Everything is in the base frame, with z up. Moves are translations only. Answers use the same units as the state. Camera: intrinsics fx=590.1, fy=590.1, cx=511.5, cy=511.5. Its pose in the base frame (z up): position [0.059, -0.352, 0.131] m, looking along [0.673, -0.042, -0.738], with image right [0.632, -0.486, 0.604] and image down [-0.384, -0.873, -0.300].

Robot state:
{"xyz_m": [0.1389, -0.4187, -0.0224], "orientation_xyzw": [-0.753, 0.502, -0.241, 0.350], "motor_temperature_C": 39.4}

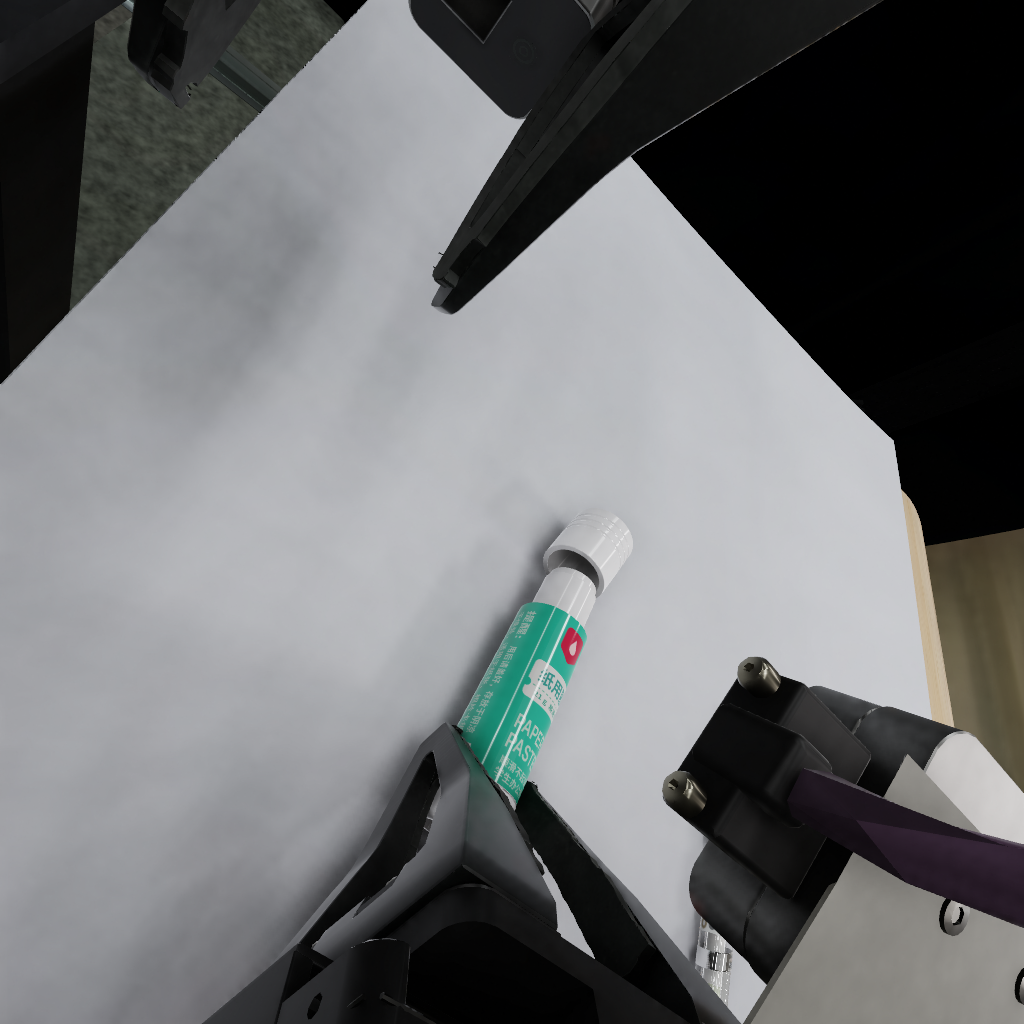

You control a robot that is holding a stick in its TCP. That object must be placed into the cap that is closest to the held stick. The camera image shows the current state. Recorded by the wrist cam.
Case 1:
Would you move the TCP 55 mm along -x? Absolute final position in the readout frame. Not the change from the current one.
[0.0839, -0.4187, -0.0224]
